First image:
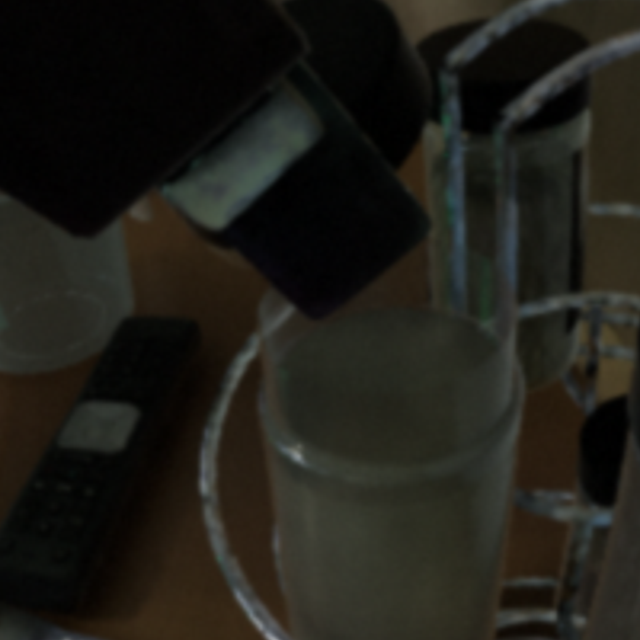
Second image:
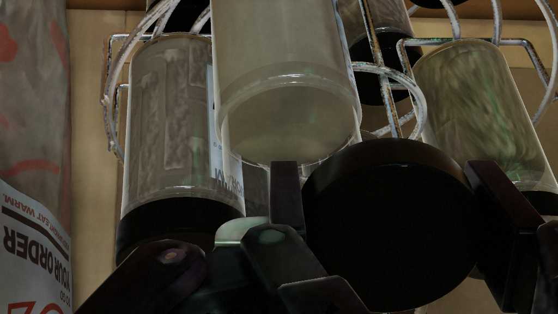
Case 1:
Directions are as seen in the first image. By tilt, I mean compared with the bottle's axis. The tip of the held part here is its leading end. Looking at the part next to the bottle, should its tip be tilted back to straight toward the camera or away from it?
Its tip should be tilted back toward the camera.
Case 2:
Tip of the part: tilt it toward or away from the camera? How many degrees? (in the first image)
Toward, 11.7°
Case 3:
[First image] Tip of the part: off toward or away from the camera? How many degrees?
Away, 11.7°
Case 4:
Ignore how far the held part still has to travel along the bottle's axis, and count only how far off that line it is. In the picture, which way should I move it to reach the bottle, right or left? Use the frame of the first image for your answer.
right
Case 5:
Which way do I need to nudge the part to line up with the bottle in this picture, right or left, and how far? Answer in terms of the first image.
Right, 10 mm
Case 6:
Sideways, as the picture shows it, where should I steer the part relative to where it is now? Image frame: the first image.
Further right
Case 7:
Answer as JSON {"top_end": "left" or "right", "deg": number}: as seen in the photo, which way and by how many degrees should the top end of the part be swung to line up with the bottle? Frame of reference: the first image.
{"top_end": "right", "deg": 21.0}
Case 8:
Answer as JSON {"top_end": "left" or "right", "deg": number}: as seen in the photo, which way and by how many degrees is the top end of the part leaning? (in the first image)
{"top_end": "left", "deg": 21.0}
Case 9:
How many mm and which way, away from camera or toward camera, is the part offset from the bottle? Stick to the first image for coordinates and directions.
18 mm away from the camera.
